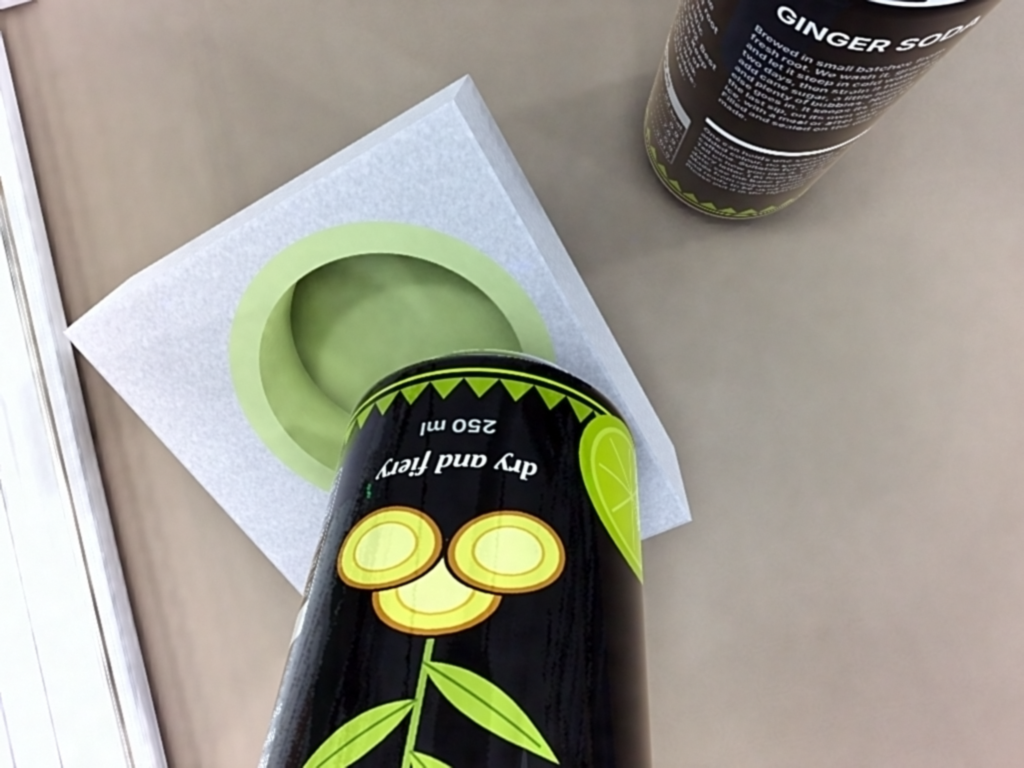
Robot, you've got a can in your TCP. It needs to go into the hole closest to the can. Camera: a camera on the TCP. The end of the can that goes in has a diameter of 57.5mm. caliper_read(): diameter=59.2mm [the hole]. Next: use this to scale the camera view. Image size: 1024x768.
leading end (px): (493, 426)
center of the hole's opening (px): (393, 380)
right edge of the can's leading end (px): (603, 446)
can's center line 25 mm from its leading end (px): (482, 530)
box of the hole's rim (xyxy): [259, 252, 527, 488]
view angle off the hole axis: 31 deg
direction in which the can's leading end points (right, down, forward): [0.06, -0.74, 0.67]
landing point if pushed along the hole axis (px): (497, 393)
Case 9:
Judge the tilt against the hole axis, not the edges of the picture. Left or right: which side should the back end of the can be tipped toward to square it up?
Left
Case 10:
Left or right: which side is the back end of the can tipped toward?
Right
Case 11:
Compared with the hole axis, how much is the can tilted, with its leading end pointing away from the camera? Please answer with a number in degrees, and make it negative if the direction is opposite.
-18
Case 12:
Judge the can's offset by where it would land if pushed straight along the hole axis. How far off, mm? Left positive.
-23.0 mm
